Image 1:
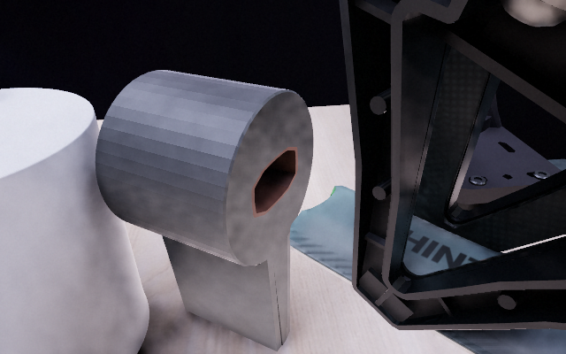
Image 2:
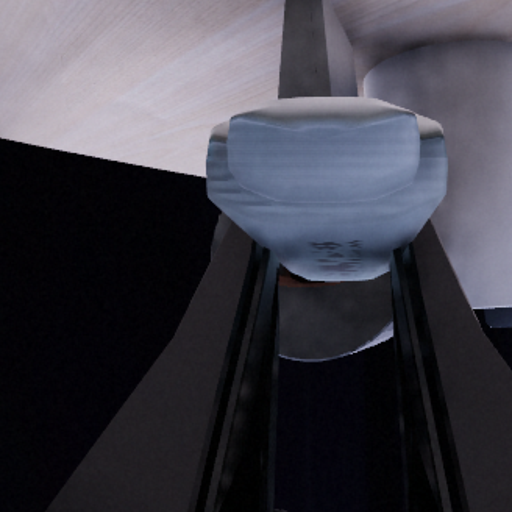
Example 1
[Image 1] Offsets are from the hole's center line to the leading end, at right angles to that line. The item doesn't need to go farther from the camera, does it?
Yes, it does.

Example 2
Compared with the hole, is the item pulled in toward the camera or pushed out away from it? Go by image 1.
Pulled in

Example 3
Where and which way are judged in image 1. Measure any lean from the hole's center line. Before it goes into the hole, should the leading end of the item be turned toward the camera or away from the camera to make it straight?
toward

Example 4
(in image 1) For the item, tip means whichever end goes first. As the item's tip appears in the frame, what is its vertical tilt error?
Tip tilted up

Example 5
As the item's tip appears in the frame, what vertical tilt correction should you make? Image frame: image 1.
Tip tilted down

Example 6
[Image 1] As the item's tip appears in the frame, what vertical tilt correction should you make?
Tip tilted down

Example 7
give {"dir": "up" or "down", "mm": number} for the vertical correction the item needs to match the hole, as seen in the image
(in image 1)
{"dir": "up", "mm": 6.8}

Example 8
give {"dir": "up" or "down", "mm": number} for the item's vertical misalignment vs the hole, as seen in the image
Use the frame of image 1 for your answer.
{"dir": "down", "mm": 6.8}
